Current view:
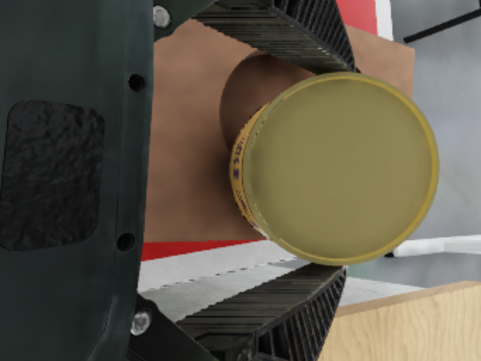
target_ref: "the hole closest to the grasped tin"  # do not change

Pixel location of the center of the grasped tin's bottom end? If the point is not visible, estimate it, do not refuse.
(325, 168)
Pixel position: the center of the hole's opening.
(312, 119)
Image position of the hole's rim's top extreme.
(288, 40)
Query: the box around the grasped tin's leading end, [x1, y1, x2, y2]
[229, 87, 400, 251]
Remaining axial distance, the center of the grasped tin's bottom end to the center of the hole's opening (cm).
0.82 cm
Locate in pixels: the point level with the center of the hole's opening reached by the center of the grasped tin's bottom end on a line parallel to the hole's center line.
(316, 169)
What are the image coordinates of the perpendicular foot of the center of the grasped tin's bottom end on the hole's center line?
(320, 116)
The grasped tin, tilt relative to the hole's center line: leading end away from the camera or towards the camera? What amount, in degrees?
12° away
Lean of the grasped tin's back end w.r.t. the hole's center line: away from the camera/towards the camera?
Towards
